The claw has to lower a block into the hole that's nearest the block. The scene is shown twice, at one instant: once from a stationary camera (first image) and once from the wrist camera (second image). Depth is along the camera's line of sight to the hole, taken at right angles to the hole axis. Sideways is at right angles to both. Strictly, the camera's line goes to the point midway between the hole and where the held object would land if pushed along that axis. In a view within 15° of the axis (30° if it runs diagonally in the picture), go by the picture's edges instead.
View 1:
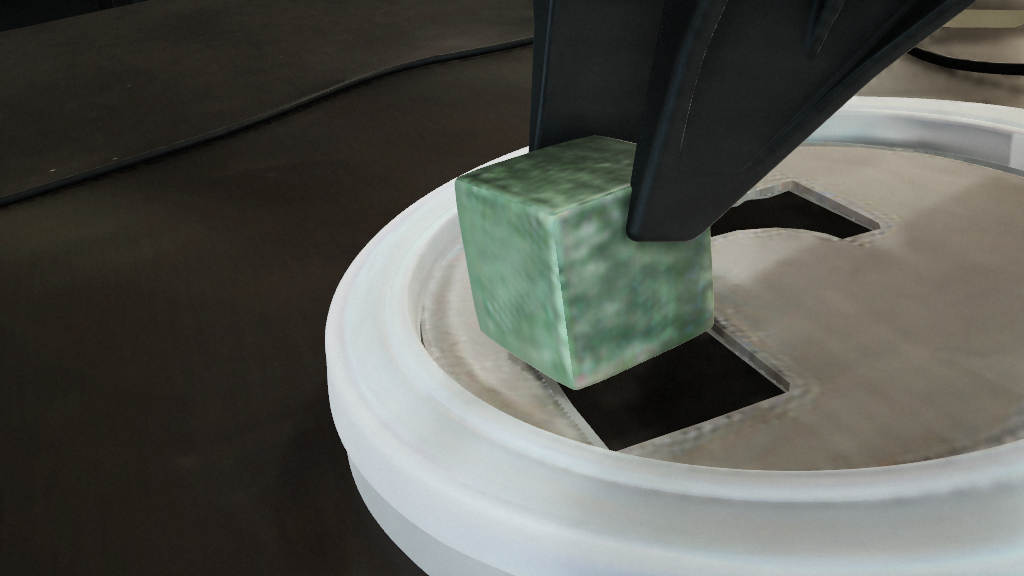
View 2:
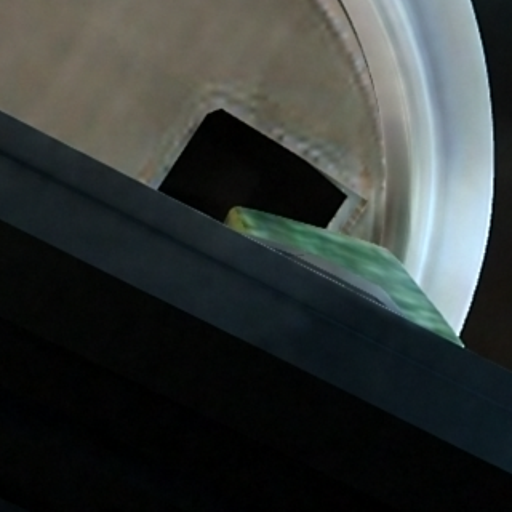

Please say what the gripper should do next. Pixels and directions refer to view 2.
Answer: Tilt the block's back end 3° right, pivoting on its leading end. Roll it 13° clockwise, as seen from its back end. Move the block 8.6 mm toward the camera. Then push it straight in.
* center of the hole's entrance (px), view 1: (648, 368)
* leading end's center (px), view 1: (593, 332)
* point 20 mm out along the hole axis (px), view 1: (638, 266)
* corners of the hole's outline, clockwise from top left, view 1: (519, 351), (684, 298), (797, 388), (603, 459)
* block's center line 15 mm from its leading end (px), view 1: (584, 251)
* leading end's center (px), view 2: (276, 302)
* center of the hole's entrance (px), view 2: (235, 242)
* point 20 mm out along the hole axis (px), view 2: (272, 303)
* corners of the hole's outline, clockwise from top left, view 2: (213, 102), (372, 198), (254, 365), (87, 290)
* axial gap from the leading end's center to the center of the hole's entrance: 8.5 mm
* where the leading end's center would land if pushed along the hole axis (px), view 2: (261, 277)
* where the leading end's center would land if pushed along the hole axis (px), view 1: (599, 373)

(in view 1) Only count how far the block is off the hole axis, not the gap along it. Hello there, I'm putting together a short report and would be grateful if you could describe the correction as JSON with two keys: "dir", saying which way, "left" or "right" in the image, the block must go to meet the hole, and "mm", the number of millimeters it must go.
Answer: {"dir": "right", "mm": 8.6}

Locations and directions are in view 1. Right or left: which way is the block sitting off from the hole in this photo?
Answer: left
